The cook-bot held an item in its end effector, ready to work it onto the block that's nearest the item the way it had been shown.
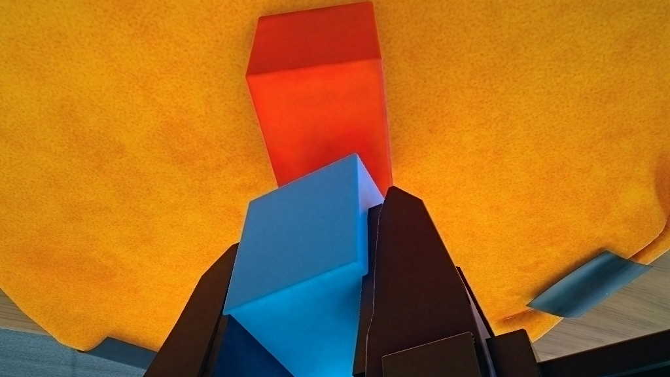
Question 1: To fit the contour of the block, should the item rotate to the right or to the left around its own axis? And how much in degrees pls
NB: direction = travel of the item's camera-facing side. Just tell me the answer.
Right, 20°
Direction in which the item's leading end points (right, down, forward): [0.02, -0.62, 0.79]
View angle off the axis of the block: 41°
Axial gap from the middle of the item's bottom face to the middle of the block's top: 17.7 mm
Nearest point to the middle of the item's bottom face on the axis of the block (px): x=333, y=225
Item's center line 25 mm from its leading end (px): x=330, y=319

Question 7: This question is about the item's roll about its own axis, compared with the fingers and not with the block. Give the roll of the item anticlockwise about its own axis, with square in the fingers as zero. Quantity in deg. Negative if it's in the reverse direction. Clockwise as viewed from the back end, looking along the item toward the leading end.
0

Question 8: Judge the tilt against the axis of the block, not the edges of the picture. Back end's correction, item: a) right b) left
a

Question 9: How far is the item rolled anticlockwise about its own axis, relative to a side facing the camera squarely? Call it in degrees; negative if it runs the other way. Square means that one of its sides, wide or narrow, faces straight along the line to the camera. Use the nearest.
29

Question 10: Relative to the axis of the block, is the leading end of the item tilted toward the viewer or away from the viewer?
Away
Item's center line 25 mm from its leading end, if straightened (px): x=335, y=326
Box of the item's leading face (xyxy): [245, 151, 415, 284]

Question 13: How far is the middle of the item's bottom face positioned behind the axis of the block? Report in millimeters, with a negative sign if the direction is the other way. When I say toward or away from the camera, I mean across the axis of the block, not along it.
0.0
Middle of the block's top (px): x=332, y=172
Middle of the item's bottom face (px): x=333, y=225

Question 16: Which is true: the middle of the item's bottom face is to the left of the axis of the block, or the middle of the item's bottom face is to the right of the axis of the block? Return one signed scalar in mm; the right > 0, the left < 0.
0.0

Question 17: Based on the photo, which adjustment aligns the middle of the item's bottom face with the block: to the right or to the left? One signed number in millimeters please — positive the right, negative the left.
0.0
